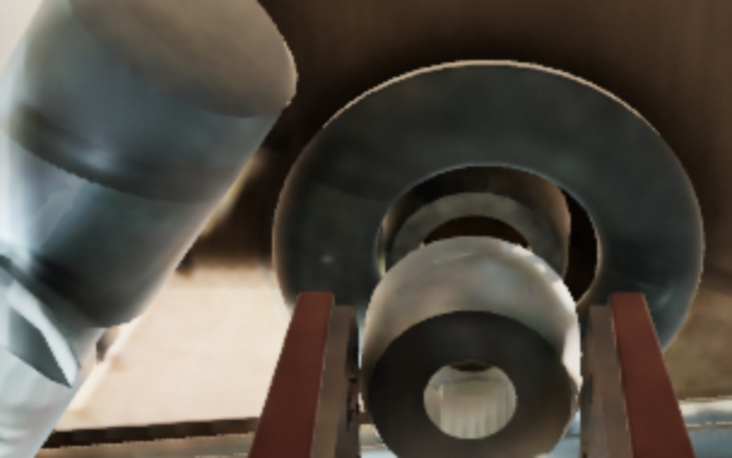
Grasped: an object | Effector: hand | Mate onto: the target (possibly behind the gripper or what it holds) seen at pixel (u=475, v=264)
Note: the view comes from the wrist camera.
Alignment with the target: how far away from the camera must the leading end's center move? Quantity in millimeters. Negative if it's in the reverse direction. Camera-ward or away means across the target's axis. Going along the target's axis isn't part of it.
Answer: 9.0
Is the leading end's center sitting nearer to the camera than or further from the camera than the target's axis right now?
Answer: Nearer
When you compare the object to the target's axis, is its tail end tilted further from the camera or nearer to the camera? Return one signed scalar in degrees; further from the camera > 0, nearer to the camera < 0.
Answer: -7
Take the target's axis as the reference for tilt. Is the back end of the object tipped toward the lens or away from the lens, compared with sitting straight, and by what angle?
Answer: Toward the lens, 7°
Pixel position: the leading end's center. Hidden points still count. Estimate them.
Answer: (471,331)
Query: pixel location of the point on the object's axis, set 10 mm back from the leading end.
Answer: (470,379)
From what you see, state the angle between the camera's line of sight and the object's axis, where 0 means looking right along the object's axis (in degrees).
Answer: 29
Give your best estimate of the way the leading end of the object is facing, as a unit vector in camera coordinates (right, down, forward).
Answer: [0.03, -0.49, 0.87]
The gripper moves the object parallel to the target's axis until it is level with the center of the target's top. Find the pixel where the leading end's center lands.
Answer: (475,201)
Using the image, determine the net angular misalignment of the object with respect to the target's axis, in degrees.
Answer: 7
